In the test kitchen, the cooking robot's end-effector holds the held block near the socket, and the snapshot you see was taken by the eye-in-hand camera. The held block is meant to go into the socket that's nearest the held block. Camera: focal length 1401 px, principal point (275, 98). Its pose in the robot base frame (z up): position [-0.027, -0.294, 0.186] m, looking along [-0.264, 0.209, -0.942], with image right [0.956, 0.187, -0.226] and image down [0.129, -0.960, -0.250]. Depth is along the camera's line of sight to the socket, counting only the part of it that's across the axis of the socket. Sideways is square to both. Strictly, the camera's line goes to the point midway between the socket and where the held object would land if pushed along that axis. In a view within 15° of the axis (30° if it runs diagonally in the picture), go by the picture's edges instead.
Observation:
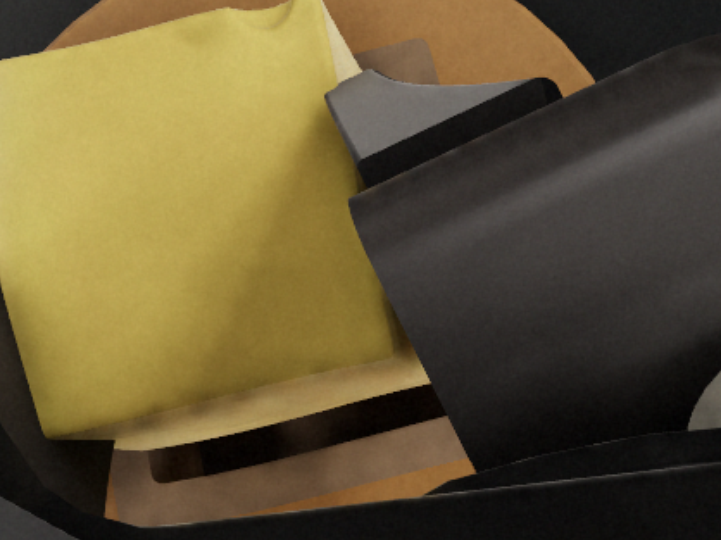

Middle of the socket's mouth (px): (278, 278)
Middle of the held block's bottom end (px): (257, 263)
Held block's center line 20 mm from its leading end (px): (209, 234)

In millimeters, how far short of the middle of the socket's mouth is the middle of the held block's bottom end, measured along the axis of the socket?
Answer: Hard to tell from nearly end-on: about 0 to 10 mm. A look from the side would help.
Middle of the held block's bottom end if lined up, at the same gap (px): (277, 278)
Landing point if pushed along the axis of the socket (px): (259, 264)

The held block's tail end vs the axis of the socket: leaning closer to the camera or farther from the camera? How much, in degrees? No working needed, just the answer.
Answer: 0.4 degrees closer

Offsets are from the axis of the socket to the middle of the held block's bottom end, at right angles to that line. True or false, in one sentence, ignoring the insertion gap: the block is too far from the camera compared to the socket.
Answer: True, it is too far from the camera.

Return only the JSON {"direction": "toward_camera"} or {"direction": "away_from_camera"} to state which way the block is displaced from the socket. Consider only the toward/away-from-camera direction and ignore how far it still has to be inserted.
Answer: {"direction": "away_from_camera"}

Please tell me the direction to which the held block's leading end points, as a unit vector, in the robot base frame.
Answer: [-0.01, 0.00, -1.00]

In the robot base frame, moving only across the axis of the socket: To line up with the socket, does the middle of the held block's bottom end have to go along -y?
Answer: Yes

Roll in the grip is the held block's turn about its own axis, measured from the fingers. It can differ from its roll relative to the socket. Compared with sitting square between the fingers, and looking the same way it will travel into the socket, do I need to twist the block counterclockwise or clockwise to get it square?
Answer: counterclockwise

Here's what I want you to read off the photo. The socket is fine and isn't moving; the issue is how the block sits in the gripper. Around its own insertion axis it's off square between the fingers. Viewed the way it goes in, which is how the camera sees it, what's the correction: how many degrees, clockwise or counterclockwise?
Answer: 10.8 degrees counterclockwise

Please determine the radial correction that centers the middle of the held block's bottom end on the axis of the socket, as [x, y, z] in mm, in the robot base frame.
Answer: [2.5, -1.2, 0.0]

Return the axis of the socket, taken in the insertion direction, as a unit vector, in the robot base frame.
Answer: [0.00, 0.00, -1.00]

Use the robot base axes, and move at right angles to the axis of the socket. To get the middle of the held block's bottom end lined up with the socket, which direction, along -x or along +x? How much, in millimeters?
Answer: 2.5 mm +x
